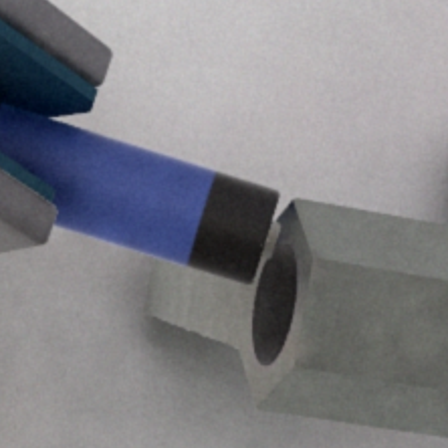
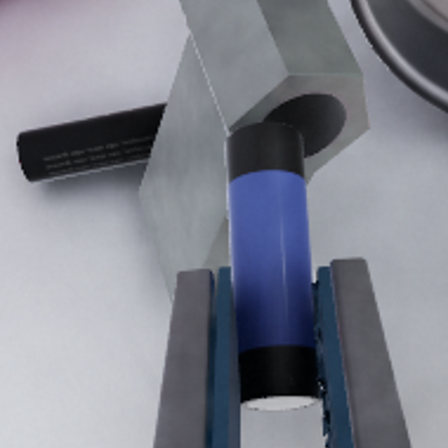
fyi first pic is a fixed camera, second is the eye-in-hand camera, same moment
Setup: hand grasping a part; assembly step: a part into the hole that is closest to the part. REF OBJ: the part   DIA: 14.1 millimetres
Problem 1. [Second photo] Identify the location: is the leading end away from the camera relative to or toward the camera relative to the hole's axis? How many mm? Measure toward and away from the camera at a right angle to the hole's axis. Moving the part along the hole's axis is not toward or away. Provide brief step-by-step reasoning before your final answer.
The second photo: leading end at [262, 132], hole at [300, 128]
The first photo: leading end at [276, 242], hole at [274, 303]
Let g be the gap along the axis, d the offset away from the second photo's camera, and s the offset to the right in the second photo
s ≈ -6.7 mm
In the second photo it looks -2.3 mm out along the axis: 0.78 g + 0.63 d + 0.01 s = -2.3
In the first photo it looks -8.5 mm across the axis (down is positive): 0.54 d + 0.84 s = -8.5
Solving: g = 1.4 mm, d = -5.3 mm
Answer: Toward, 5.3 mm
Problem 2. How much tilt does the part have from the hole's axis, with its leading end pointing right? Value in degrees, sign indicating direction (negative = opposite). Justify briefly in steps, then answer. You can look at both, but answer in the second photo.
Leading end at [262, 132]
50 mm back along its center line: [279, 401]
If it were straight, that would be at [355, 364]
The difference has a component of 87.6 px left
At about 6.16 px/mm, that's 87.6 / 6.16 = 14.2 mm
Its rear end leans asin(14.2 / 50) = 16° that way, so its leading end points right
Answer: 16
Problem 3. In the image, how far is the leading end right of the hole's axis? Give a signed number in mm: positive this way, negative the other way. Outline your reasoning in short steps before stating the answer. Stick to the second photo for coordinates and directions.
Leading end at [262, 132], hole at [300, 128]
Gap along the axis ≈ 1.5 mm
Pushed straight in, it lands at [260, 126]
Its miss has a component of 36.5 px left
Scale that way ≈ 5.48 px/mm
Offset = 36.5 / 5.48 = 6.7 mm
Answer: -6.7
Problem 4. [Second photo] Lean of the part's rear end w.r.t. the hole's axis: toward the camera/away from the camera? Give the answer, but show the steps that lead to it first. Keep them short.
If it were straight, the part would be seen about 51° from end-on
It's seen about 63° from end-on
Its rear end leans 63 - 51 = 12° away from the camera, so its leading end points toward the camera
Answer: Away
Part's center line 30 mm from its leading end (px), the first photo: [69, 177]
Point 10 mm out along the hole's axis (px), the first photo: [206, 292]
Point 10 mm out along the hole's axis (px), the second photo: [317, 168]
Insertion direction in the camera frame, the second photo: [-0.25, -0.83, 0.50]
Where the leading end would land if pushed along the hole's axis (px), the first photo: [286, 243]
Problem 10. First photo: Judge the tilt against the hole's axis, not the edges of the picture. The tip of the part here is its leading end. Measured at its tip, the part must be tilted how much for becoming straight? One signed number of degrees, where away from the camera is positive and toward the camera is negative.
+18°
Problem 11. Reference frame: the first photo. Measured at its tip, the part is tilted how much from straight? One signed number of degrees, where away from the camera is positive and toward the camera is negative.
-18°
